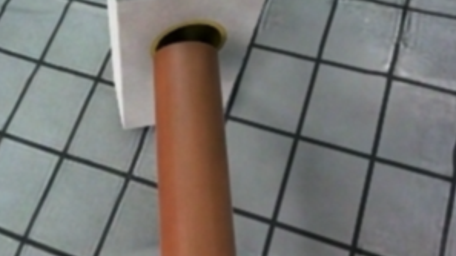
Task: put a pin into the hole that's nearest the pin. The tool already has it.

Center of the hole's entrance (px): (188, 45)
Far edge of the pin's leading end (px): (189, 69)
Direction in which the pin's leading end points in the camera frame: [-0.05, -0.95, 0.32]
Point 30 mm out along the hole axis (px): (207, 112)
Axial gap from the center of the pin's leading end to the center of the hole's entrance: 3.3 mm
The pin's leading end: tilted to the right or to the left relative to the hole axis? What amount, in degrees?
10 degrees right
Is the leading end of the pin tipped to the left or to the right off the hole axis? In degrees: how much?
10 degrees right
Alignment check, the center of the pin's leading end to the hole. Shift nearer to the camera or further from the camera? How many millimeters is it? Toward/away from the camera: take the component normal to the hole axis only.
1.6 mm nearer
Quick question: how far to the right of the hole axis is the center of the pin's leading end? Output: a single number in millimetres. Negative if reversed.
-2.3
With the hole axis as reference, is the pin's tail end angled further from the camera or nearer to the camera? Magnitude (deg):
4 degrees further
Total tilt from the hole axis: 11 degrees
